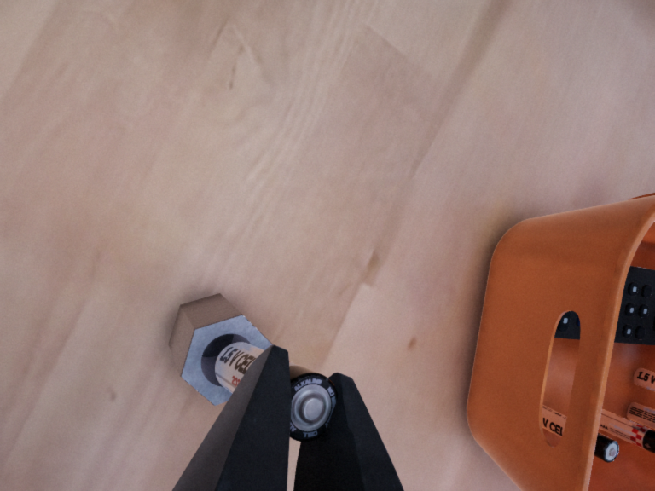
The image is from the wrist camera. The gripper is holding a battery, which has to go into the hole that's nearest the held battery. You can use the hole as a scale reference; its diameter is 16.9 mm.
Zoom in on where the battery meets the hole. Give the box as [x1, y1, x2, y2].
[170, 301, 360, 491]
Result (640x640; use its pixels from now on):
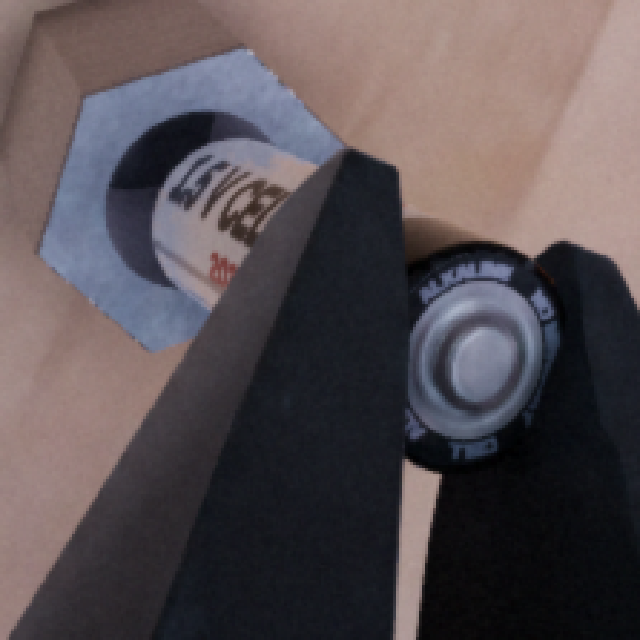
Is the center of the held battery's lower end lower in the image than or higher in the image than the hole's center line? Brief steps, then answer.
Leading end at (229, 218), hole at (198, 200)
Gap along the axis ≈ 8.6 mm
Pushed straight in, it lands at (207, 188)
Its miss has a component of 10.3 px up in the image
Scale that way ≈ 10.47 px/mm
Offset = 10.3 / 10.47 = 1.0 mm
=> Higher
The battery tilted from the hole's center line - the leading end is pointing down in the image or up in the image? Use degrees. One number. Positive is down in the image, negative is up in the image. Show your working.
Leading end at (229, 218)
50 mm back along its center line: (482, 364)
If it were straight, that would be at (422, 484)
The difference has a component of 103.2 px up in the image
At about 15.69 px/mm, that's 103.2 / 15.69 = 6.6 mm
Its tail end leans asin(6.6 / 50) = 8° that way, so its leading end points down in the image
=> 8
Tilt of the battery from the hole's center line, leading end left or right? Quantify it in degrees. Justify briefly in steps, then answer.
Leading end at (229, 218)
50 mm back along its center line: (482, 364)
If it were straight, that would be at (422, 484)
The difference has a component of 66.1 px right
At about 15.7 px/mm, that's 66.1 / 15.7 = 4.2 mm
Its tail end leans asin(4.2 / 50) = 5° that way, so its leading end points left
=> 5° left
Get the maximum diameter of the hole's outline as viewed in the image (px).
191
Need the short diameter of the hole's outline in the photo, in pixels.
169
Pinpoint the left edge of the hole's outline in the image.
(104, 212)
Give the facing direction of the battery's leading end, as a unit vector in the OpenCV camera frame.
[-0.47, 0.04, 0.88]
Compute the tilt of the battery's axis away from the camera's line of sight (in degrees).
21
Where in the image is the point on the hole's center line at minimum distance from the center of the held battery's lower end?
(219, 230)
